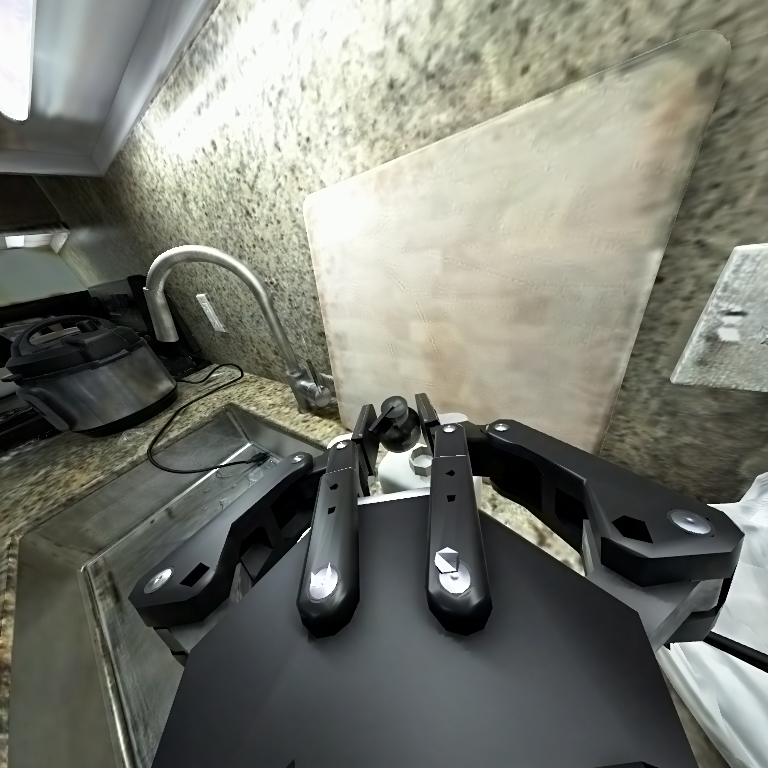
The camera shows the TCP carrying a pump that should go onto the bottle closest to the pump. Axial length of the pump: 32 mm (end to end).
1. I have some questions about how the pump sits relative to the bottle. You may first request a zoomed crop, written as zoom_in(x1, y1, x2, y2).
zoom_in(330, 370, 470, 510)
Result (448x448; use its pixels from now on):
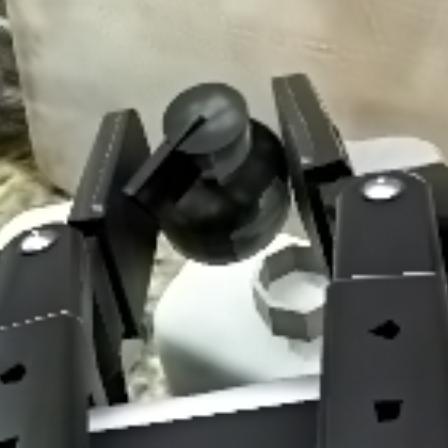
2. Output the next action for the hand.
Swing the pump's top 18 degrees to the far side, pivoting on its lower end. Shift the pump 1.2 cm right and 0.3 cm to the far side. Then push it straight on.
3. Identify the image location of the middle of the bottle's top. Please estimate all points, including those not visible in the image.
(297, 273)
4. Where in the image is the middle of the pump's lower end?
(225, 205)
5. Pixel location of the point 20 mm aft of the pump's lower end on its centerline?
(212, 150)
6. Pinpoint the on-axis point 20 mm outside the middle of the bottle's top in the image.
(288, 203)
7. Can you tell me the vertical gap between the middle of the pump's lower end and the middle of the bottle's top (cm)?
2.5
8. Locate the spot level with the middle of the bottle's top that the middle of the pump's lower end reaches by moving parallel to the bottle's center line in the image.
(242, 293)
